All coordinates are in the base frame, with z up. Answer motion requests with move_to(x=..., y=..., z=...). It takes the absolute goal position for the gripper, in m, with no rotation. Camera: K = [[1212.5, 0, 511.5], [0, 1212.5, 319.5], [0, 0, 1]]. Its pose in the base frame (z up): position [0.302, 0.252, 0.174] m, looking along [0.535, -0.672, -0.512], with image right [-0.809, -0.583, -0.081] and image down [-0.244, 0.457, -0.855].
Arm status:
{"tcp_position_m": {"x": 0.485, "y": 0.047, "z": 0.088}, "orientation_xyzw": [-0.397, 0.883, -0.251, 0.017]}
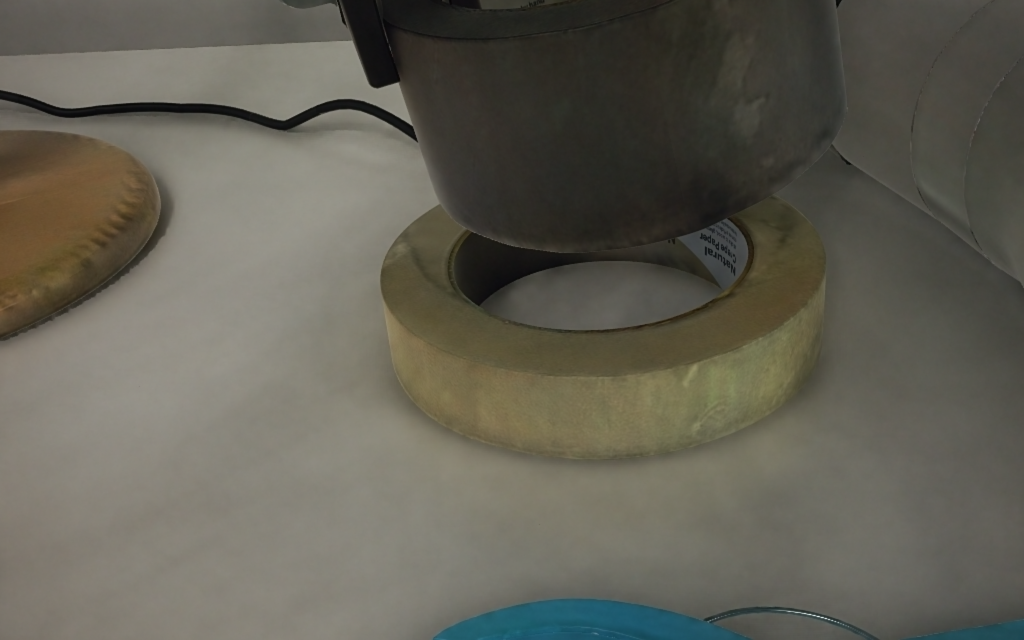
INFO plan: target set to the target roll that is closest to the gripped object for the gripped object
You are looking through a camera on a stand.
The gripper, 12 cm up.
move_to(x=0.485, y=0.047, z=0.208)

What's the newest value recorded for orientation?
[-0.397, 0.883, -0.251, 0.017]

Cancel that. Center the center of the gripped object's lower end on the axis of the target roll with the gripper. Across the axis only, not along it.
move_to(x=0.496, y=0.050, z=0.088)
